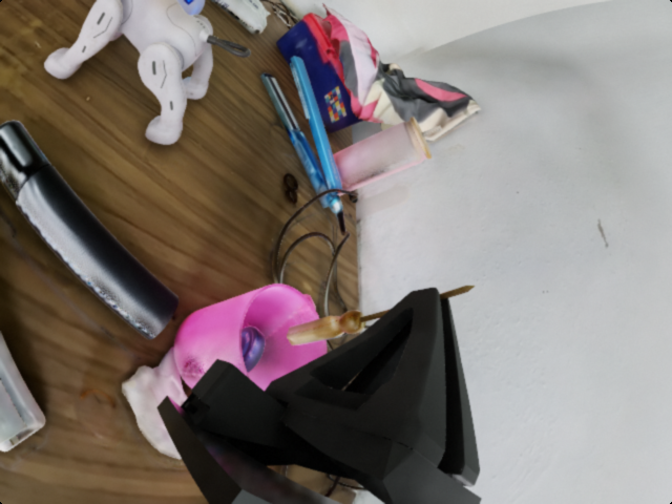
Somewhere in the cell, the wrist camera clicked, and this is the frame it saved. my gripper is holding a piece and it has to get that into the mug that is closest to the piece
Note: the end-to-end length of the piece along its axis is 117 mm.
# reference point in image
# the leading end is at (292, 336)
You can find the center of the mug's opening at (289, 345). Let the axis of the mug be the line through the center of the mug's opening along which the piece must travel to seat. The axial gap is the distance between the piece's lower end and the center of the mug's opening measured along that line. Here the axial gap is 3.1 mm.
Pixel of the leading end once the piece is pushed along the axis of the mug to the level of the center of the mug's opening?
(288, 337)

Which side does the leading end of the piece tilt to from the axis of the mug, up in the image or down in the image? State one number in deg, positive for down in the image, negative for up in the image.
3

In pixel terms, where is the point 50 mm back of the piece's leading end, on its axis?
(351, 322)

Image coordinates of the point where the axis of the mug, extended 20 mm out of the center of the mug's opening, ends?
(314, 342)

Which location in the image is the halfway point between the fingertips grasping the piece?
(429, 294)

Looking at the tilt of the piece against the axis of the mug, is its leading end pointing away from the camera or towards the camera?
Away

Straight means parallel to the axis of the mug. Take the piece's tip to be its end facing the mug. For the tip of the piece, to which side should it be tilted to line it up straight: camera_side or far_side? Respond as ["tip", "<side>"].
["tip", "camera_side"]

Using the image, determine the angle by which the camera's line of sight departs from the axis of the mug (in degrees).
48 degrees

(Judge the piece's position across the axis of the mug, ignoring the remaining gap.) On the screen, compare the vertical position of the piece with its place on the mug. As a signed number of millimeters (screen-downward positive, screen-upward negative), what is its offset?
-6 mm

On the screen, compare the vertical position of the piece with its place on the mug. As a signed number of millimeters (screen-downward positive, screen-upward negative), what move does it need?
+6 mm

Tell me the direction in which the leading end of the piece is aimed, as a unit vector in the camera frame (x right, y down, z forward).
[-0.73, 0.34, 0.59]
